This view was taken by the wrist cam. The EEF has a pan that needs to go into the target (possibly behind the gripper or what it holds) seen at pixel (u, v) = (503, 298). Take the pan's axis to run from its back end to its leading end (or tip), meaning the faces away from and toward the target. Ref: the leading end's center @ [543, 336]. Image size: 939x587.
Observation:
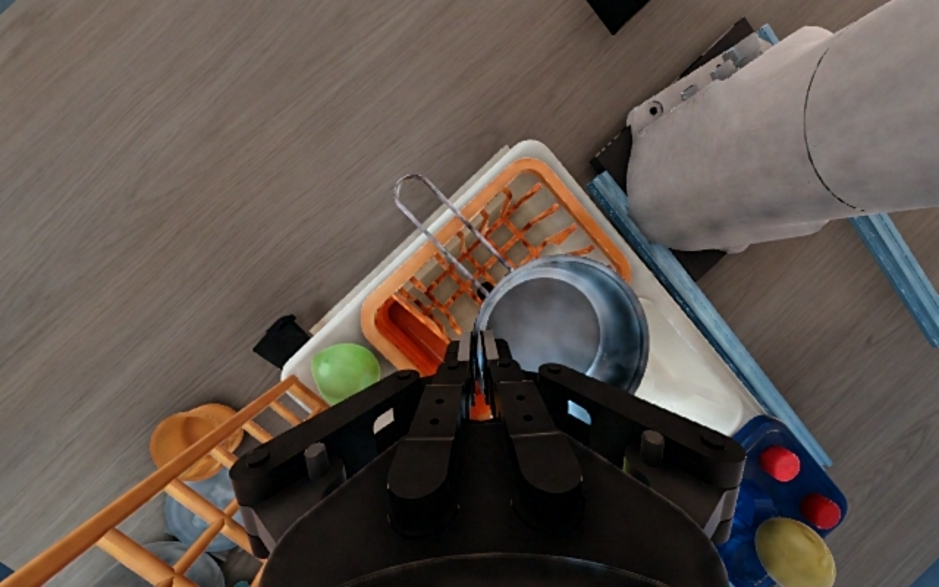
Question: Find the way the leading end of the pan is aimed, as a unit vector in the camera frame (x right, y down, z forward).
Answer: [-0.10, -0.05, 0.99]

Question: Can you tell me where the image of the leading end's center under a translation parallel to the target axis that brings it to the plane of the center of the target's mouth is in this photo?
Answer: [538, 333]

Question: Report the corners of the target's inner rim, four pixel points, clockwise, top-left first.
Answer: [364, 319], [530, 160], [632, 279], [478, 428]

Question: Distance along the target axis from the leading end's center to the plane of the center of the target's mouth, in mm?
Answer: Can't tell exactly from nearly end-on: probably 2 to 22 mm. A look from the side would help.

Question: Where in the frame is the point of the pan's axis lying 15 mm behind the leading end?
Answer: [552, 341]

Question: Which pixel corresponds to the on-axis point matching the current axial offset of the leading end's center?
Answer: [506, 300]

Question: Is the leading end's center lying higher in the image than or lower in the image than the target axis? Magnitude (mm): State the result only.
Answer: lower, 23.4 mm
